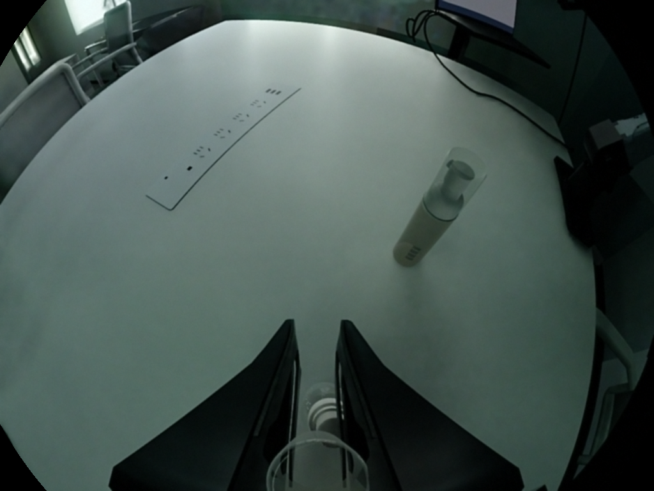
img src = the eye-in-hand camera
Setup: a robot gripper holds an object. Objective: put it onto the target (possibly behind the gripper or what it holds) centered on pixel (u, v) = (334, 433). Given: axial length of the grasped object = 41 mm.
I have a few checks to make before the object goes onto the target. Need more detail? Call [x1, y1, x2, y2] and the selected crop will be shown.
[250, 361, 380, 491]
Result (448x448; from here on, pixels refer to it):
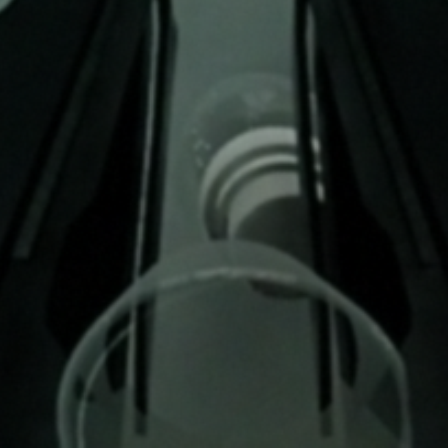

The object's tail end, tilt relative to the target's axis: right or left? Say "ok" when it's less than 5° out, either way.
ok

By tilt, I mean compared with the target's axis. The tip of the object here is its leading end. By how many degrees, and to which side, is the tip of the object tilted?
2° to the left

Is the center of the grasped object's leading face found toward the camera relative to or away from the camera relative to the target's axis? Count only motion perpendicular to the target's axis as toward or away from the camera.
Away

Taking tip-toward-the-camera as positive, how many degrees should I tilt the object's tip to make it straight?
11 degrees

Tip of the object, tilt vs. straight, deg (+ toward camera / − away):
-11°

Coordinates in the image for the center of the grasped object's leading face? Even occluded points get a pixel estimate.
[229, 340]

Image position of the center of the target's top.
[291, 248]

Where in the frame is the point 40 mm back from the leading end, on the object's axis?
[236, 424]

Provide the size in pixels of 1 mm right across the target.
8.9

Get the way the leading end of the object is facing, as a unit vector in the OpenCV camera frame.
[-0.05, 0.63, 0.78]

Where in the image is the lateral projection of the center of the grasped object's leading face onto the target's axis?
[295, 263]

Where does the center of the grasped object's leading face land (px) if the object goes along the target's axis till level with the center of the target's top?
[229, 322]

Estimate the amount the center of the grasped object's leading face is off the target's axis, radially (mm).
12 mm
